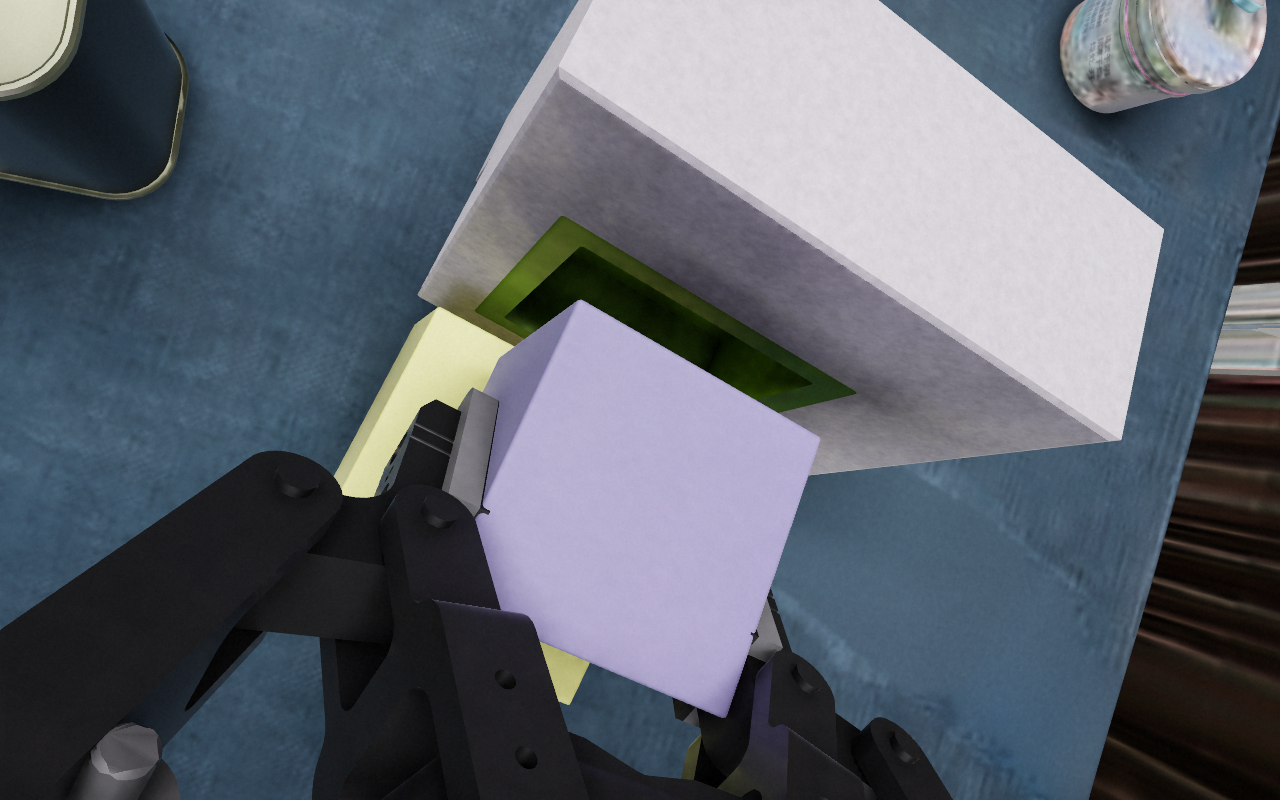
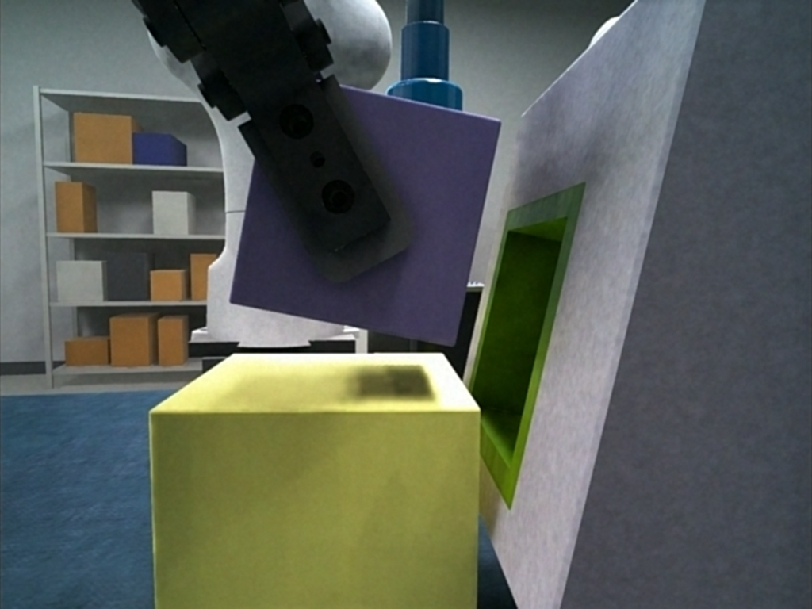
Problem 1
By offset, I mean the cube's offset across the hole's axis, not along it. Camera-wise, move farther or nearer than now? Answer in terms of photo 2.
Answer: Nearer
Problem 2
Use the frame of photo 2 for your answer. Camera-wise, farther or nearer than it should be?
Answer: Farther
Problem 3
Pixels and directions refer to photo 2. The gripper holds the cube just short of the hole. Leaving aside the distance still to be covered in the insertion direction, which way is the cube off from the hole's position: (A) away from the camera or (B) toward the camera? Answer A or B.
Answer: A
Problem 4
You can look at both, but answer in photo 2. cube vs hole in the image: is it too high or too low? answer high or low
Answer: high
